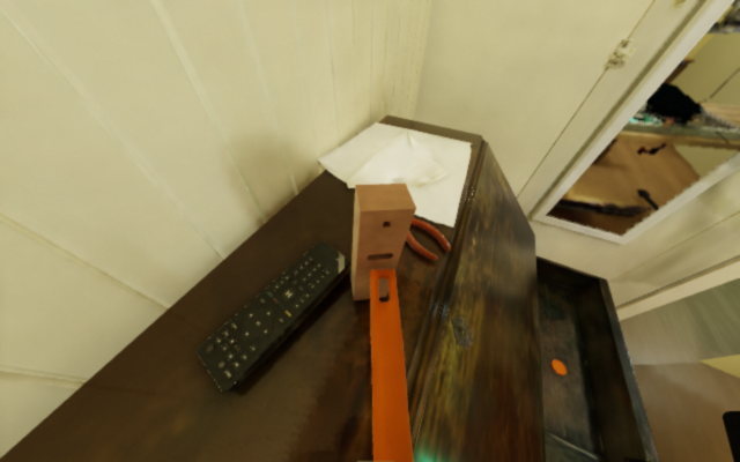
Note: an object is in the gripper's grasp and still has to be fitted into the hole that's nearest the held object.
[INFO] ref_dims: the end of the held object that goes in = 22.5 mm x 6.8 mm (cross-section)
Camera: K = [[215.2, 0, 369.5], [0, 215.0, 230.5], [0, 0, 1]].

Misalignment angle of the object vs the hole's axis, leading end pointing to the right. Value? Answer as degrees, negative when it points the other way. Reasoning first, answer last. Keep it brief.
Leading end at (382, 270)
50 mm back along its center line: (386, 327)
If it were straight, that would be at (396, 328)
The difference has a component of 8.9 px to the left
At about 1.37 px/mm, that's 8.9 / 1.37 = 6.5 mm
Its tail end leans asin(6.5 / 50) = 7° that way, so its leading end points to the right
=> 7
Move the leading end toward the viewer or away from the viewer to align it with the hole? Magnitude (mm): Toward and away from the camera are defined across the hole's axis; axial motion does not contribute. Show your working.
Leading end at (382, 270), hole at (379, 256)
Gap along the axis ≈ 8.6 mm
Pushed straight in, it lands at (380, 262)
Its miss has a component of 5.5 px away from the viewer
Scale that way ≈ 0.6 px/mm
Offset = 5.5 / 0.6 = 9.2 mm
=> toward, 9.2 mm
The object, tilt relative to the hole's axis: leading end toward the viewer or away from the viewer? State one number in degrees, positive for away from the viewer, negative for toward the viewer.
7
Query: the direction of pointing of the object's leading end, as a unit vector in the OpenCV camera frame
[-0.01, -0.69, 0.73]
